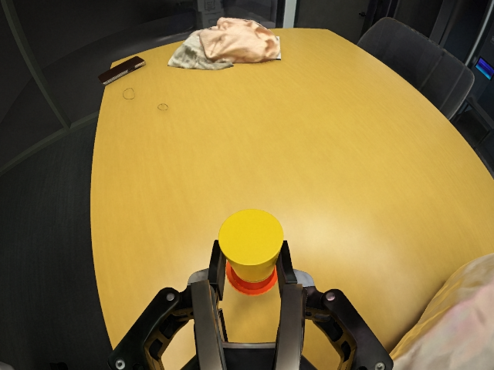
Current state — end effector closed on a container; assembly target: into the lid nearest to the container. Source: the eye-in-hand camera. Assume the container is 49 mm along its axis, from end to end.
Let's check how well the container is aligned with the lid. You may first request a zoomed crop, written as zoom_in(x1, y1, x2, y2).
zoom_in(210, 220, 310, 320)
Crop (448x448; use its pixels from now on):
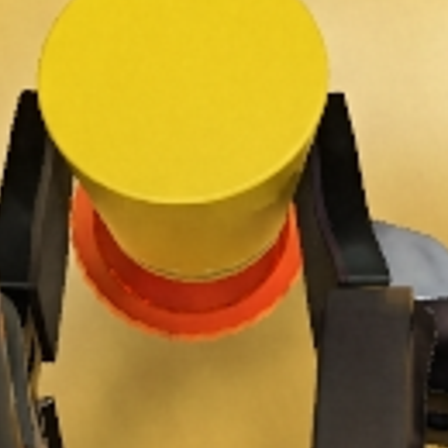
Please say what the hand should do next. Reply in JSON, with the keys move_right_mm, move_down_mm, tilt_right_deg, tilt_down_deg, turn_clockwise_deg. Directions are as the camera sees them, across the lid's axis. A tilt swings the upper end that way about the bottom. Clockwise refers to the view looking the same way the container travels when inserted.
{"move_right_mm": -0.3, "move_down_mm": 1.6, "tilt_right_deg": 5, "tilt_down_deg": 11, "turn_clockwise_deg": 0}
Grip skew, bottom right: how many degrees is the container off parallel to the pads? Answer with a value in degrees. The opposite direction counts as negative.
3
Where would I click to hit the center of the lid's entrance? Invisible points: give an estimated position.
x=192, y=218
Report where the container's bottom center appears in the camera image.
x=196, y=195
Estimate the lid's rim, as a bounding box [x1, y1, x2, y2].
[95, 126, 288, 312]
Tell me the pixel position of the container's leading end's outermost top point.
x=196, y=114
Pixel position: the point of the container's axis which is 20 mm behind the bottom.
x=191, y=151
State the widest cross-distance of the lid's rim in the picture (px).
194
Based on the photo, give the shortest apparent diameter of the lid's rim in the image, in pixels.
183
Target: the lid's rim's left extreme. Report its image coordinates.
x=93, y=217
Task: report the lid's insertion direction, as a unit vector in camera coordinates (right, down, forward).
[-0.01, 0.53, 0.85]
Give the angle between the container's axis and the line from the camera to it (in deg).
22
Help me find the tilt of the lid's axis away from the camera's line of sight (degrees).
10
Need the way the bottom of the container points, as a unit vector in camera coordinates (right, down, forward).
[0.07, 0.68, 0.73]
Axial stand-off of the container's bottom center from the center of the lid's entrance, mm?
Unclear when looking along the axis: probably 1 to 22 mm. A look from the side would settle it.
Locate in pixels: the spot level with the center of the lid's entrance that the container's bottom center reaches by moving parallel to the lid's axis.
x=193, y=210
